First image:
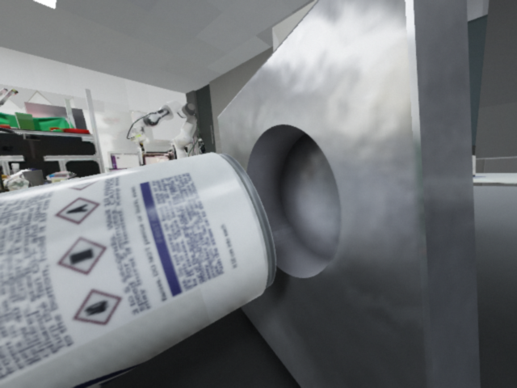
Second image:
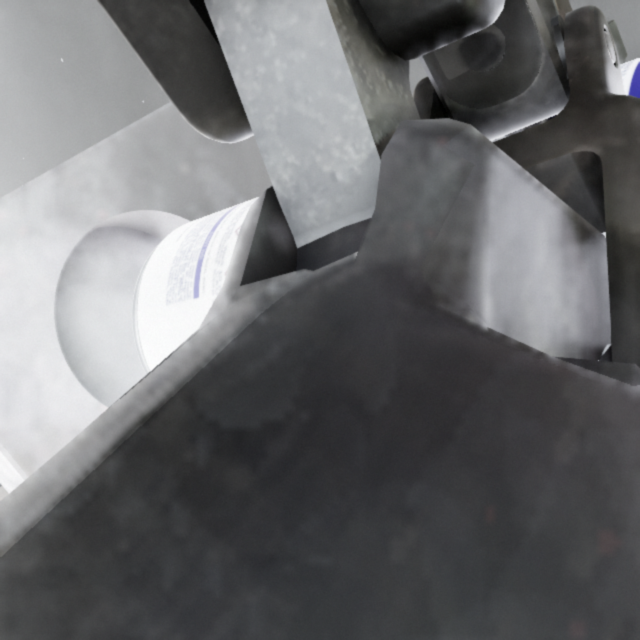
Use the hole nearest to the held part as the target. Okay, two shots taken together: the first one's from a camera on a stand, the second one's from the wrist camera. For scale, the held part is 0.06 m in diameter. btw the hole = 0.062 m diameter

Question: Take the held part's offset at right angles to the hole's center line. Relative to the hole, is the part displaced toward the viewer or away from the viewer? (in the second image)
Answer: Away from the viewer
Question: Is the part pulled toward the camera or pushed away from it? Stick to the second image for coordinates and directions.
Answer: pushed
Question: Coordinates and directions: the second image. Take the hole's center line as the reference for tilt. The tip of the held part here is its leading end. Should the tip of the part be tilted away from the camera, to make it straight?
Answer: Yes
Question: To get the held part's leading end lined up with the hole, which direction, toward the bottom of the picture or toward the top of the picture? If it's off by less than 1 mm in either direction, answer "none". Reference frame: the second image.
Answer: up
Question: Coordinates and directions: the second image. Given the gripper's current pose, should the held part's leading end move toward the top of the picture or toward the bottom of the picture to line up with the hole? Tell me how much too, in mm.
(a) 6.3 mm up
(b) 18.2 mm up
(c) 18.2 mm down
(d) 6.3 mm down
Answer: a
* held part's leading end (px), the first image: (239, 219)
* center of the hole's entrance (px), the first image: (277, 202)
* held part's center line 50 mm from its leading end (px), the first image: (99, 271)
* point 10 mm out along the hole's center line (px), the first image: (257, 205)
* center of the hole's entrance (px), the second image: (160, 314)
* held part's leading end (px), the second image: (217, 325)
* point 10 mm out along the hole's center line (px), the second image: (176, 310)
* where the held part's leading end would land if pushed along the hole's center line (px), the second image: (192, 329)
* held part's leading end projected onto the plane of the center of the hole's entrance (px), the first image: (267, 213)
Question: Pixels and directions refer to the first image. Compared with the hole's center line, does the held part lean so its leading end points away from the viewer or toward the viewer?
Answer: toward
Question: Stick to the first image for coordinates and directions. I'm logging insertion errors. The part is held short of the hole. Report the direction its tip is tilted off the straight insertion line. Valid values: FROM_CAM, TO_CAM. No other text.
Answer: TO_CAM
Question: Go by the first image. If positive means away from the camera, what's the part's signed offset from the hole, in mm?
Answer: +10.6 mm
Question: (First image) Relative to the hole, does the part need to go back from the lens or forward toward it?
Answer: Forward toward the lens, 10.6 mm.
